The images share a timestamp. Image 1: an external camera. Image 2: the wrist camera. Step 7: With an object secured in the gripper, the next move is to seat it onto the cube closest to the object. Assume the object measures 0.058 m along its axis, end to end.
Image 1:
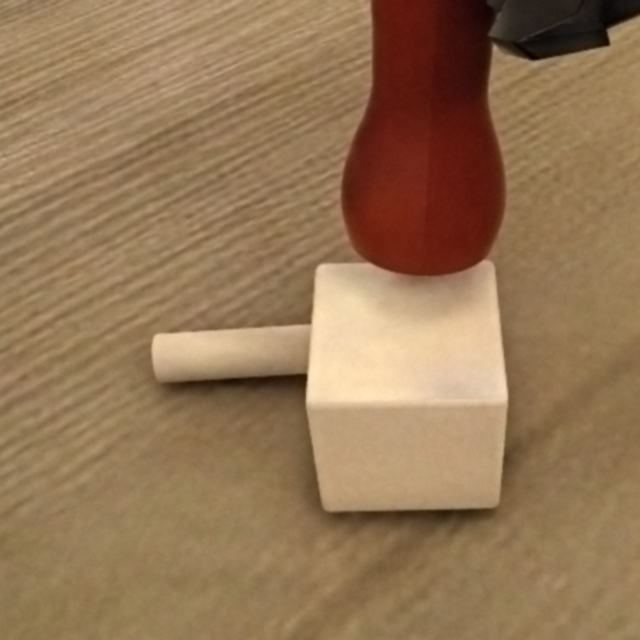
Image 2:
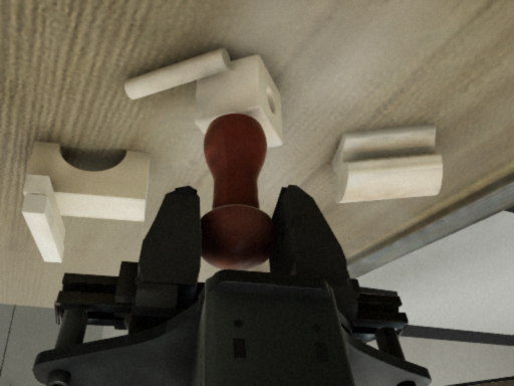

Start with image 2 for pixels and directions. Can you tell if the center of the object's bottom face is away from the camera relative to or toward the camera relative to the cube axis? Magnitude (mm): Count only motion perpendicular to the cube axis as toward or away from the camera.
11.9 mm toward

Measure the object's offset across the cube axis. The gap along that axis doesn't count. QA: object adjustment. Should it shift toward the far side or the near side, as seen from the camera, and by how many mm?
Far side, 11.9 mm

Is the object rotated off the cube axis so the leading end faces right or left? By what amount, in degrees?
0.8 degrees left

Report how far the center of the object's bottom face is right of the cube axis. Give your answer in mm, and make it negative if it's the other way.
-2.1

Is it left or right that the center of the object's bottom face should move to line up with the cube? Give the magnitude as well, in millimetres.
2.1 mm right

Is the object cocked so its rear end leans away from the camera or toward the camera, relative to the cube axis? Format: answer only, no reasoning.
toward

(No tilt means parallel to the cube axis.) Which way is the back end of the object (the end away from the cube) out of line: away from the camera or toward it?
Toward it

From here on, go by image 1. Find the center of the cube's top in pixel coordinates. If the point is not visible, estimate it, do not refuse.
(405, 322)

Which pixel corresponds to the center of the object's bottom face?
(421, 237)

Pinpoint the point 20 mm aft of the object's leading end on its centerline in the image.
(428, 114)

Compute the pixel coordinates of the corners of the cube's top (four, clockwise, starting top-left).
(315, 260), (494, 255), (509, 394), (304, 399)

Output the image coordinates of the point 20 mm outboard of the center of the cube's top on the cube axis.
(401, 215)

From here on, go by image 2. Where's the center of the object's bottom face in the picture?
(235, 132)

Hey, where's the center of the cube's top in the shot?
(240, 135)

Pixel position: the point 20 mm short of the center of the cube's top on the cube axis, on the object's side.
(240, 177)

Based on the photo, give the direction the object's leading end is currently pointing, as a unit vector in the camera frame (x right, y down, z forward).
[-0.03, -0.82, 0.58]

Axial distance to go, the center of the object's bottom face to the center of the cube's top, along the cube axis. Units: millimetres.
6.6 mm

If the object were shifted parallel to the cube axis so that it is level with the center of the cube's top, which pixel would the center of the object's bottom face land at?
(235, 118)

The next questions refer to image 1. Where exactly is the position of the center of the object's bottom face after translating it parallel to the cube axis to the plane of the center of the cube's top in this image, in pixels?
(421, 270)
